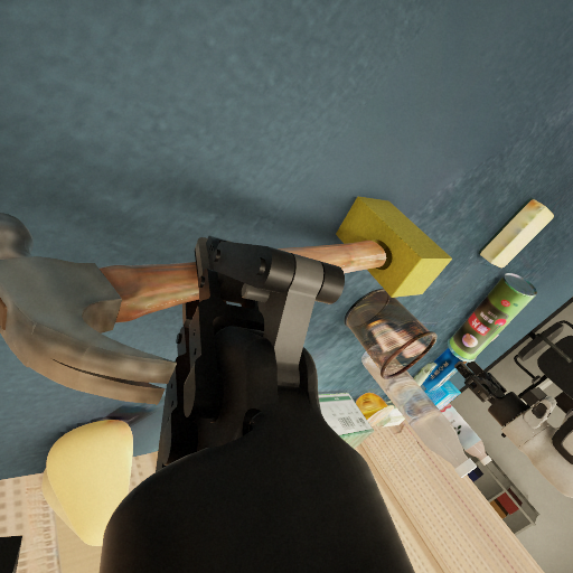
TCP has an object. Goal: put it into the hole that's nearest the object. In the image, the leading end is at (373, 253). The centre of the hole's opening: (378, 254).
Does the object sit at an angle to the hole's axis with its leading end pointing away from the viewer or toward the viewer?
away
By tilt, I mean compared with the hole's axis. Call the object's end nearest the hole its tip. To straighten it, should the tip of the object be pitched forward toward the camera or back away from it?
The tip should be pitched forward toward the camera.
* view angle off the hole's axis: 38°
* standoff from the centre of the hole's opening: 7 mm
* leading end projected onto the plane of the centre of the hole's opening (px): (378, 253)
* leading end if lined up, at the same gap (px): (374, 254)
